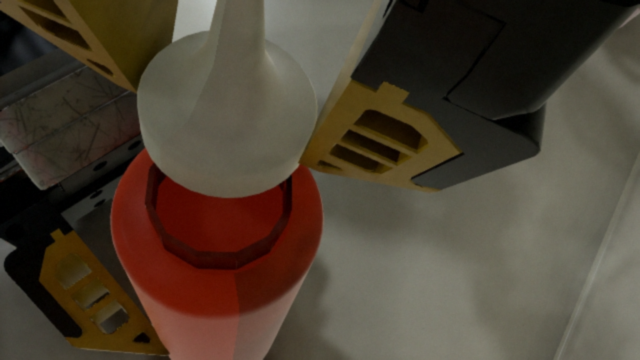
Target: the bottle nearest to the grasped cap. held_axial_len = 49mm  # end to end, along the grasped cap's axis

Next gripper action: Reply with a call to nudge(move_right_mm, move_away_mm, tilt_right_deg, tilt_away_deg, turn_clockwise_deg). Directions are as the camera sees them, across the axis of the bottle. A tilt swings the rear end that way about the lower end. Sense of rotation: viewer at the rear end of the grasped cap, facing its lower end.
nudge(-1.2, -15.8, -2, -2, 0)
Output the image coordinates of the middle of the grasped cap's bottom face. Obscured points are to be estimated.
(227, 125)
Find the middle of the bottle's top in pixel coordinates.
(221, 188)
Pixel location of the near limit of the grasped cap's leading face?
(225, 200)
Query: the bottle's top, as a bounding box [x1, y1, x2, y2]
[145, 126, 292, 258]
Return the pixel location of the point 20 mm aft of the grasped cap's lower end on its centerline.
(233, 73)
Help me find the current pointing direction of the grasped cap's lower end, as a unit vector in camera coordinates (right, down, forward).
[-0.21, 0.47, 0.86]
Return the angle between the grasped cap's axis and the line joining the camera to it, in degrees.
34
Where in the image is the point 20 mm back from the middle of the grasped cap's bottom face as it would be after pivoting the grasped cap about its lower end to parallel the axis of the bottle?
(229, 75)
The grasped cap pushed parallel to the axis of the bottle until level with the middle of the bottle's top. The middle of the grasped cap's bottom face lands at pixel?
(227, 131)
